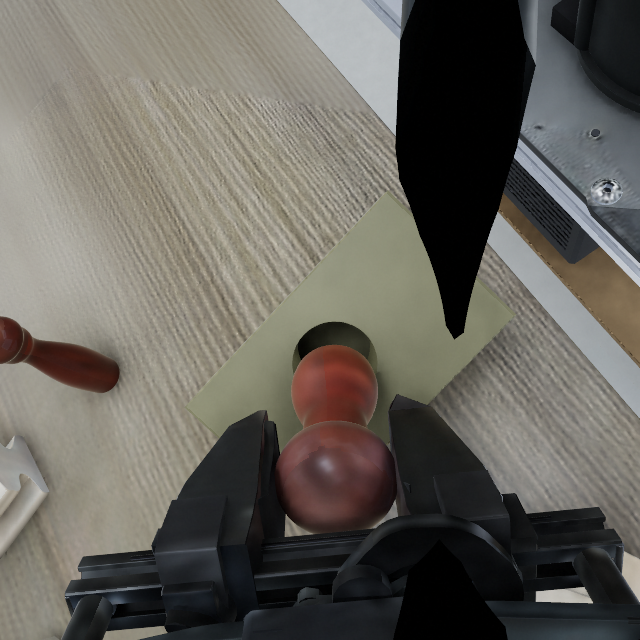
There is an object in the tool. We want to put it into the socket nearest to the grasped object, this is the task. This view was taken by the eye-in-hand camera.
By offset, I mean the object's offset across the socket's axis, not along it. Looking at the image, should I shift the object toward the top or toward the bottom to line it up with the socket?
Shift it toward the top of the image.

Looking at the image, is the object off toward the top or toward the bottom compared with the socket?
It's off toward the bottom of the image.

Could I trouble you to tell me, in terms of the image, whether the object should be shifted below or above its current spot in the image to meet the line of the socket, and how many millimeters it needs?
Above, 4 mm

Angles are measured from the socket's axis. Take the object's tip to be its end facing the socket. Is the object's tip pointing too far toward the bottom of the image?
No

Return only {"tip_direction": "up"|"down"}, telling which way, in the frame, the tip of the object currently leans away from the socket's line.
{"tip_direction": "up"}

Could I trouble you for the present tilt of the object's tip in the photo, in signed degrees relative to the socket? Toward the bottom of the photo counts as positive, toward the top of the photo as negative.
-16°
